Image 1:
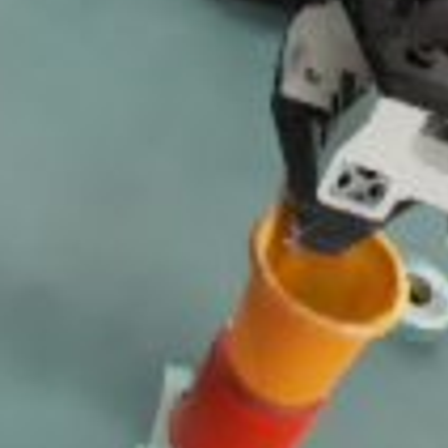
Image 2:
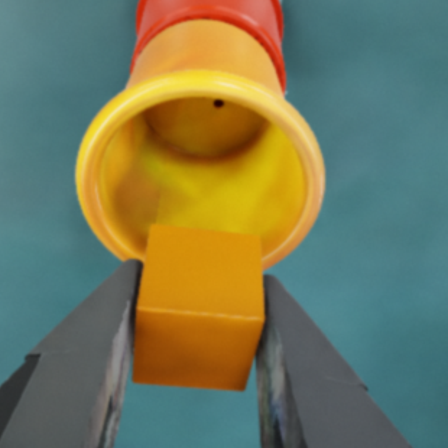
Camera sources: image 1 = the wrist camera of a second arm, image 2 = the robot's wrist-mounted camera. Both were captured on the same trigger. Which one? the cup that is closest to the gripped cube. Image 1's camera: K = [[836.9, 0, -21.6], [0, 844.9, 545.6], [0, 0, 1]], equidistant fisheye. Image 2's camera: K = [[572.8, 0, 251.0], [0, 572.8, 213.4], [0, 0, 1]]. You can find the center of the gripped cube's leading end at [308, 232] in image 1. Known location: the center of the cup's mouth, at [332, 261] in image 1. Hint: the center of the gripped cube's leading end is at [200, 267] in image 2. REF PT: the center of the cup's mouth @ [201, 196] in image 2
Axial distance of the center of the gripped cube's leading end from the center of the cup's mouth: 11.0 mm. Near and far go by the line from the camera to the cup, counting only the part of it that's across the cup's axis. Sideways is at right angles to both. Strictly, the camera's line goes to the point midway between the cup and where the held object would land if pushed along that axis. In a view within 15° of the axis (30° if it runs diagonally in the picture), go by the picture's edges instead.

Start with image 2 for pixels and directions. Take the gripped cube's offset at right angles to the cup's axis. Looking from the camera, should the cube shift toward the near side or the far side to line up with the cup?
Near side
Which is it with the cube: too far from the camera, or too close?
Too far from the camera, 12.7 mm.
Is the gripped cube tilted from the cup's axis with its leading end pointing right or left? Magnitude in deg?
right, 1 deg
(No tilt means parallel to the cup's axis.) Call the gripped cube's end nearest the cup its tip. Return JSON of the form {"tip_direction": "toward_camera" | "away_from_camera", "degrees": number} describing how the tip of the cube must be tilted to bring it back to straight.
{"tip_direction": "away_from_camera", "degrees": 5}
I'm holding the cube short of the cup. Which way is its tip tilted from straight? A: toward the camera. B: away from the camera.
A
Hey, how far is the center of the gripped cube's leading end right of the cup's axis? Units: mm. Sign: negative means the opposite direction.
0.4
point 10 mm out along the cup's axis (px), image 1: [342, 243]
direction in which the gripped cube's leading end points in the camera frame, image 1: [0.08, 0.36, 0.93]
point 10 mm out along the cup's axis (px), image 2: [200, 220]
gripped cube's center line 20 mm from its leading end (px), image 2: [196, 335]
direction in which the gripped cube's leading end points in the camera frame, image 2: [-0.02, -0.64, 0.77]
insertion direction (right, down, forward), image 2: [-0.05, -0.57, 0.82]
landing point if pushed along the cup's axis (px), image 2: [201, 238]
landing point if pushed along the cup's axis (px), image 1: [298, 253]
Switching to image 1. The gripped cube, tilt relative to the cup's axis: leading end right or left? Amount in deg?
right, 5 deg
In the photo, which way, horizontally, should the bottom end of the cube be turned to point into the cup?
Left
